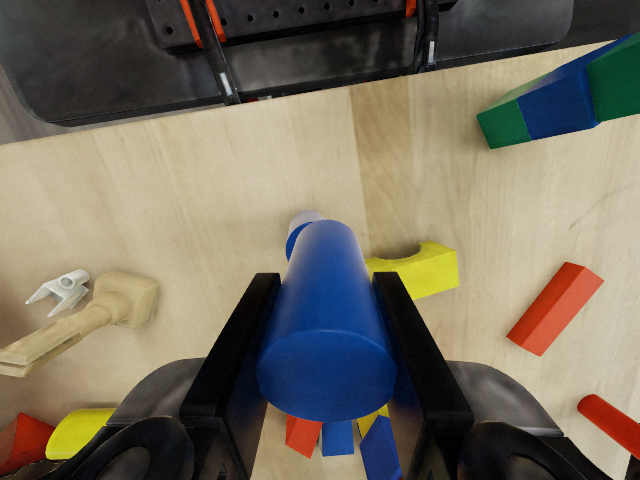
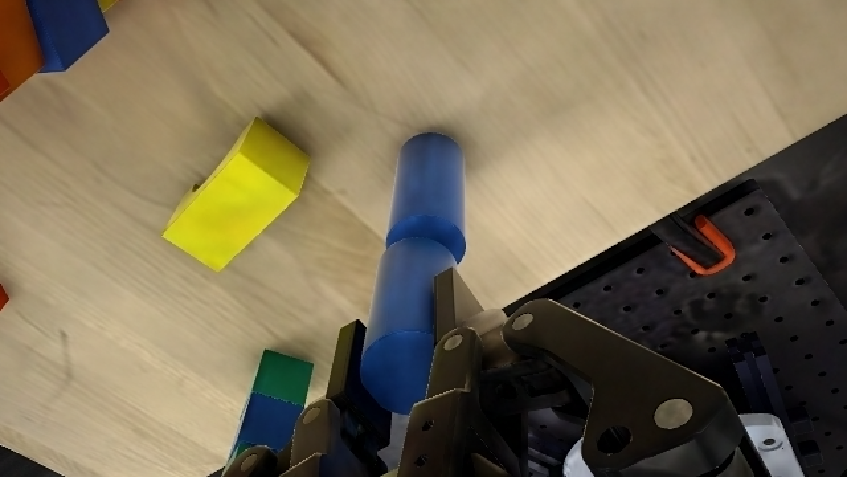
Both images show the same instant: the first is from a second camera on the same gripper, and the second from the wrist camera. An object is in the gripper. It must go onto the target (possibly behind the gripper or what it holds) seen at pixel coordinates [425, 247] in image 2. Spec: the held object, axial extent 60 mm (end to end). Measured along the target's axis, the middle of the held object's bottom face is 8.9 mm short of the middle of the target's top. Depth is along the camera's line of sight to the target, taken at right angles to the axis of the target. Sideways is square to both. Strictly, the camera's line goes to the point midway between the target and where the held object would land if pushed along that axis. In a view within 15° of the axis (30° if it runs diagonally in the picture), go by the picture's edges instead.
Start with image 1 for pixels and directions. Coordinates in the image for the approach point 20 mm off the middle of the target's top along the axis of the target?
(319, 264)
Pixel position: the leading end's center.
(326, 249)
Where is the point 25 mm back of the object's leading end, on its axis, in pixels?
(326, 281)
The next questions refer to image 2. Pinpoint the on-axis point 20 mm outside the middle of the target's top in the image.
(423, 284)
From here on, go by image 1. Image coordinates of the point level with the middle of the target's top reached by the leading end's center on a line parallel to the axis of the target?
(324, 244)
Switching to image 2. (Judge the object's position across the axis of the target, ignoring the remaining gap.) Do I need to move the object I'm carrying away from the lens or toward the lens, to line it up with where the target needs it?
I need to move it toward the lens.
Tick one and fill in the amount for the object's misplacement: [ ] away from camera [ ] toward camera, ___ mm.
Away from camera, 5.2 mm
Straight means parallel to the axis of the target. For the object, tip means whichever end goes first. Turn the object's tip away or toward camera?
toward
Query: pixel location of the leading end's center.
(417, 273)
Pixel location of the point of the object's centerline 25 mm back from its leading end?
(415, 309)
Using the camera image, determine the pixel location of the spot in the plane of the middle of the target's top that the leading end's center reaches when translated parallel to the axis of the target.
(418, 257)
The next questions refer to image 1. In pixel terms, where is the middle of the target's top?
(315, 250)
